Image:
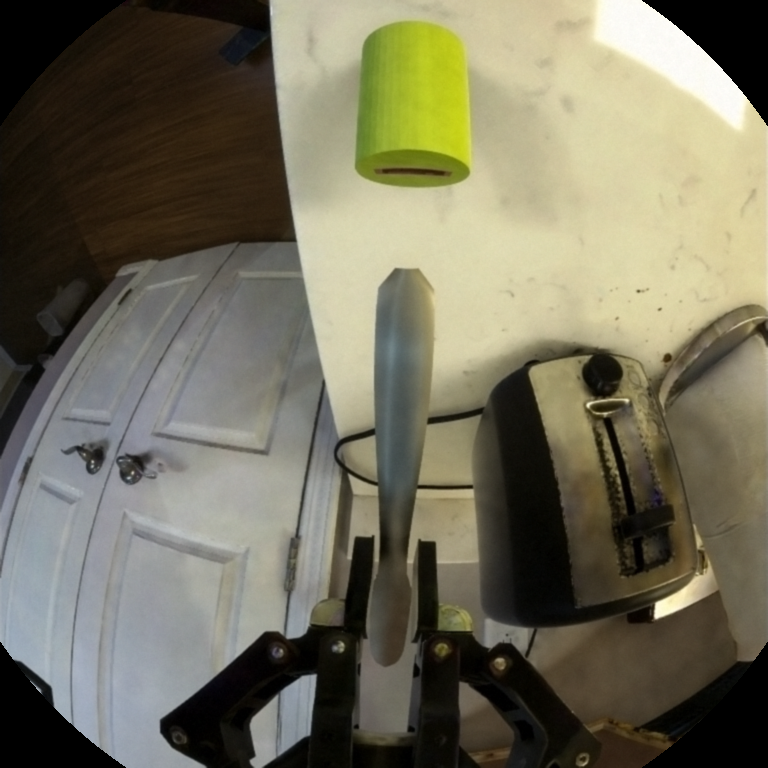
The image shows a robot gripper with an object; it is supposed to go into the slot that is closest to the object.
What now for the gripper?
Shift the object 1 mm to the right and 2 mm away from the viewer. Then guide it straight in.
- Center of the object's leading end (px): [407, 267]
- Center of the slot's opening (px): [412, 171]
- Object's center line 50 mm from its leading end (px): [400, 431]
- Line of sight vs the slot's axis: 69.4°
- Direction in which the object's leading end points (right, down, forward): [0.02, -0.96, -0.29]
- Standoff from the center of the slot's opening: 30 mm
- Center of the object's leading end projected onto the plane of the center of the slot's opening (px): [409, 168]
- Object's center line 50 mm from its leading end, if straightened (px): [400, 430]
